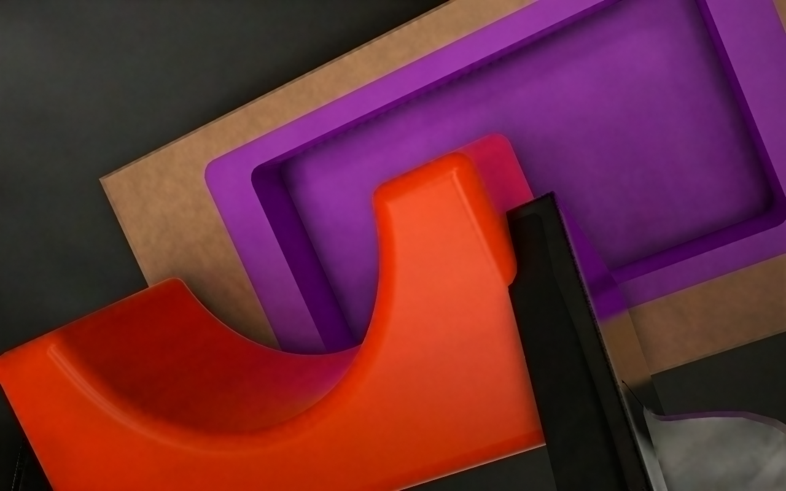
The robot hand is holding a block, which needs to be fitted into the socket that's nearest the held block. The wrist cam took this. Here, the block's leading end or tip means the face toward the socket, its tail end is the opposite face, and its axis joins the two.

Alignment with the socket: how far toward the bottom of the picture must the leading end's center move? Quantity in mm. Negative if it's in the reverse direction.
-16.8

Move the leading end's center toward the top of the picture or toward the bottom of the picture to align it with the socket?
up

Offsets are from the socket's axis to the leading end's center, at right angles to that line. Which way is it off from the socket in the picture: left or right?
Left

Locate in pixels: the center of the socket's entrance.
[498, 193]

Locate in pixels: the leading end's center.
[345, 317]

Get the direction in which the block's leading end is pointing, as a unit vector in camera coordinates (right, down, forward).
[0.26, -0.20, 0.95]

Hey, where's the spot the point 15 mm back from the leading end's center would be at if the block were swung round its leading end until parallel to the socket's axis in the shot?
[305, 350]

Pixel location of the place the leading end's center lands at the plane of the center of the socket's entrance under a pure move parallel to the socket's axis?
[362, 303]

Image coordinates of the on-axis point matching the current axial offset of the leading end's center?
[489, 201]

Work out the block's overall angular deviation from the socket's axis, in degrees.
1
